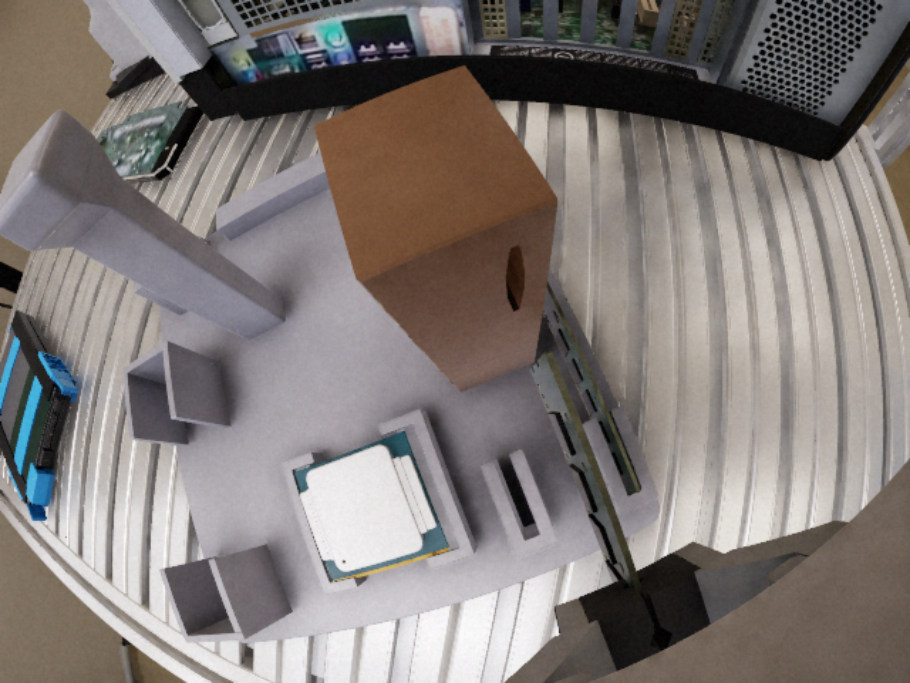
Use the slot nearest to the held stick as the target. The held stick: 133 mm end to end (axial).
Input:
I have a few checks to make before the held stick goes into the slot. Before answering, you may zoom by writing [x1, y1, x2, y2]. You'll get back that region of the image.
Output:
[340, 20, 850, 530]
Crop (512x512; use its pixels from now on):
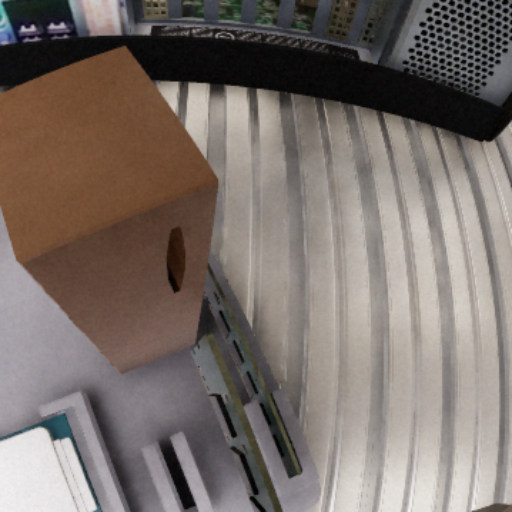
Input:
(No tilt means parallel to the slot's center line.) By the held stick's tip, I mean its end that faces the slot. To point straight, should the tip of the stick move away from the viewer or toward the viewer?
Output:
away
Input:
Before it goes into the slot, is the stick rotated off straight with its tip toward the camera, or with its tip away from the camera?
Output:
It's rotated with its tip toward the camera.
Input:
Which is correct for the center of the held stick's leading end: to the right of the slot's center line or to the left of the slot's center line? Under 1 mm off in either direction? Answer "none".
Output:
left
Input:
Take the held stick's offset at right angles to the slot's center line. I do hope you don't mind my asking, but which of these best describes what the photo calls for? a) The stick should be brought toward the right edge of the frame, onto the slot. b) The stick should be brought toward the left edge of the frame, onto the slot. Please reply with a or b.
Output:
a
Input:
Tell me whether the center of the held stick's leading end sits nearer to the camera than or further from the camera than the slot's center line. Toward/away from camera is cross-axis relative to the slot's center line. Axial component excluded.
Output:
further
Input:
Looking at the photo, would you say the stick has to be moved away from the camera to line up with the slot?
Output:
No
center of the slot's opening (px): (176, 265)
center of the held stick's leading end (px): (199, 343)
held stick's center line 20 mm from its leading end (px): (237, 438)
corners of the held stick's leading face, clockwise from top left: (204, 334), (212, 331), (195, 349), (190, 352)
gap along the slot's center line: 15.9 mm
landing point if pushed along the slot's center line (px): (167, 274)
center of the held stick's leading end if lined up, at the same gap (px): (209, 336)
